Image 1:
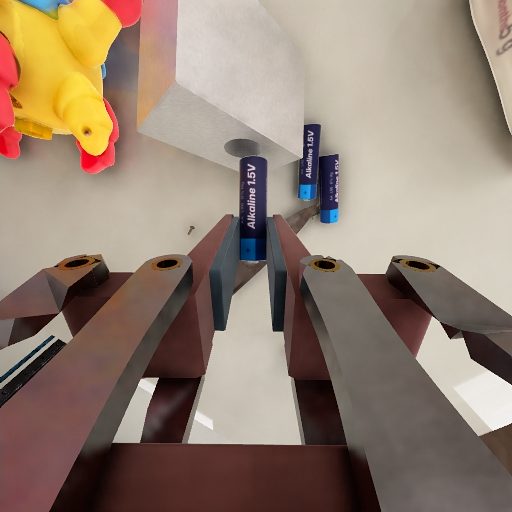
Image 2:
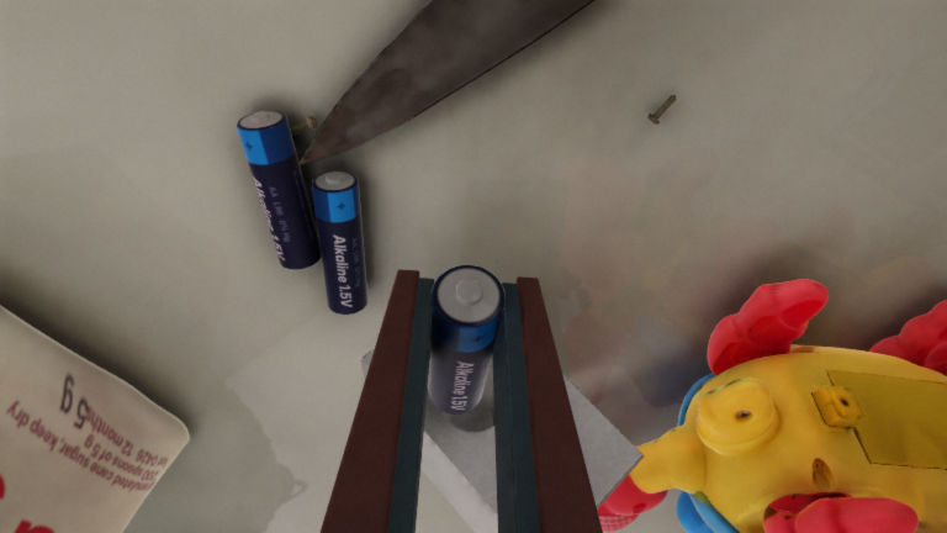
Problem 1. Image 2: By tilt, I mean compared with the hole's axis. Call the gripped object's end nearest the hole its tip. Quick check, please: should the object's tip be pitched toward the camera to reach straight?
No

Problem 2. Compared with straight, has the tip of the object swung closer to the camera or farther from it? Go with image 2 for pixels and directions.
closer

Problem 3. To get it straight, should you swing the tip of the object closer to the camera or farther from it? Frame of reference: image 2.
farther

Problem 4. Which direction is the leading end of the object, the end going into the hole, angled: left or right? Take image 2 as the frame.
right

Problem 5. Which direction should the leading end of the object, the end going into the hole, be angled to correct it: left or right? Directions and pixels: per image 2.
left

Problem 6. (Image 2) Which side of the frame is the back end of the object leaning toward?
Left

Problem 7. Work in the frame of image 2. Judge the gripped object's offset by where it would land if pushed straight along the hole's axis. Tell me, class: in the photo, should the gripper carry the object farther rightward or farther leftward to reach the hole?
It should carry it farther rightward.

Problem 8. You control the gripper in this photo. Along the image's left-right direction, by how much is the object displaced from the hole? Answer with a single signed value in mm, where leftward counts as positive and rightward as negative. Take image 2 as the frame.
+5 mm
